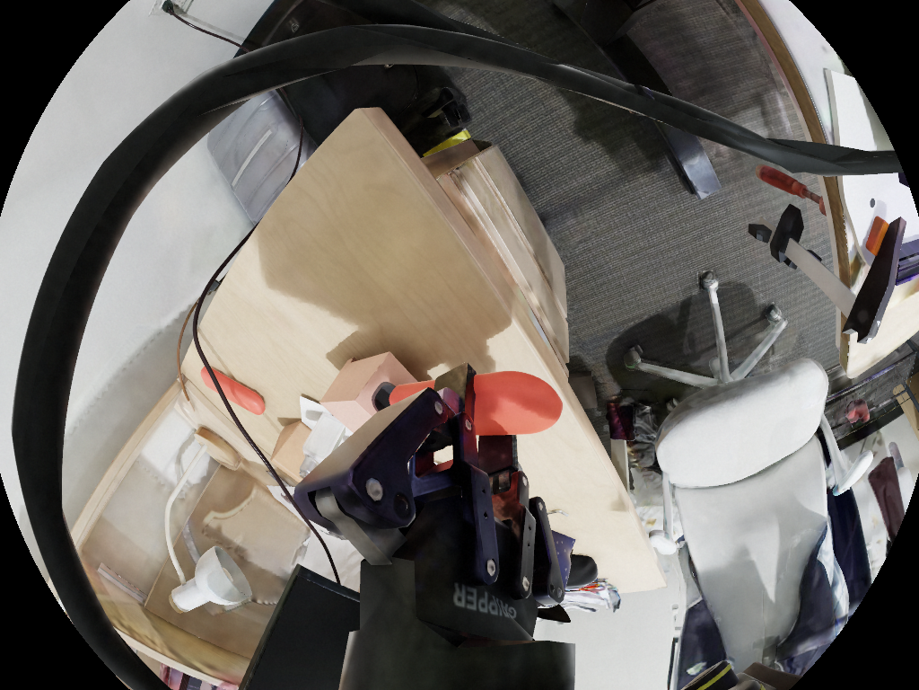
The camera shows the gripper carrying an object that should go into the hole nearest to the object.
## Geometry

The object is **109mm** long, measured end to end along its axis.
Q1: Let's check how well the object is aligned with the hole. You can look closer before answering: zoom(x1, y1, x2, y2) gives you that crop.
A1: zoom(350, 280, 660, 590)
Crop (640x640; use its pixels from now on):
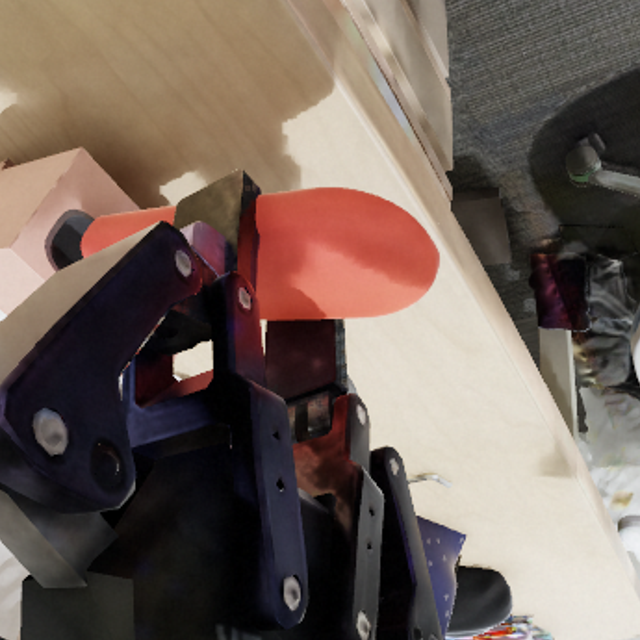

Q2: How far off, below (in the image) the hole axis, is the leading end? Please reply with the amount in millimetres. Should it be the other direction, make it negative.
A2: -0.6

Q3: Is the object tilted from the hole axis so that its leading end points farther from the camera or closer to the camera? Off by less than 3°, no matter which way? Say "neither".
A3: neither

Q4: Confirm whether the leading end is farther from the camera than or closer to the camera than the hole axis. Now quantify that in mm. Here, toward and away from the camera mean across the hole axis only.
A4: Farther, 1.8 mm

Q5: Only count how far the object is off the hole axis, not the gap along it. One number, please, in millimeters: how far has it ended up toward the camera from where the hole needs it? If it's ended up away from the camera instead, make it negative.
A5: -1.8 mm
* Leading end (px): (128, 268)
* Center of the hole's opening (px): (102, 270)
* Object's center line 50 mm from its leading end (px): (238, 262)
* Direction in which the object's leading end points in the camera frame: [-0.70, 0.17, 0.69]
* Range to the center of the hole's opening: 23.3 cm
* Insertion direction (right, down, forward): [-0.71, 0.17, 0.69]
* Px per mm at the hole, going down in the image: 2.9
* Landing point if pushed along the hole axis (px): (106, 268)
